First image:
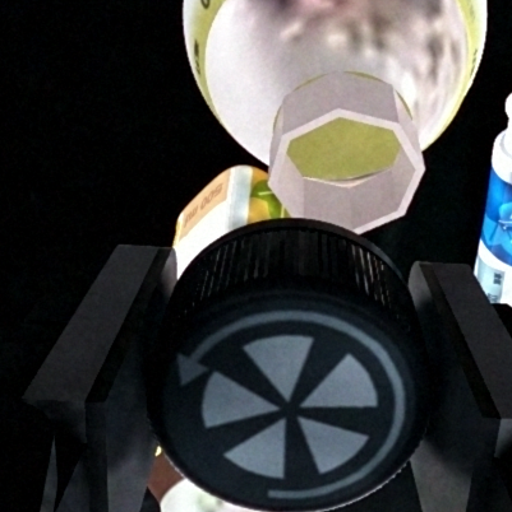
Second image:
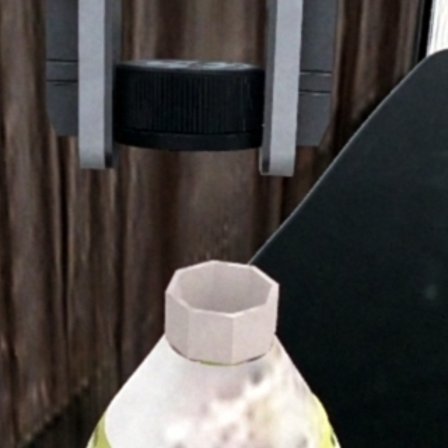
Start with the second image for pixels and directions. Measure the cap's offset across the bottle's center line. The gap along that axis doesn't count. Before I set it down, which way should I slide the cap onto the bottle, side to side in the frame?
Right

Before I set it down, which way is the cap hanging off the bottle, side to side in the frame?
Left

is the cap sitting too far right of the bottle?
no

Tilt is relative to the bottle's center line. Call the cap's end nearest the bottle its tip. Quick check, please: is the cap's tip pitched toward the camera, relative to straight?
Yes

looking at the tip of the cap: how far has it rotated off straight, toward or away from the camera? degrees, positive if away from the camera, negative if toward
-16°

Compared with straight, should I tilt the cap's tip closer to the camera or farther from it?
Farther from the camera.
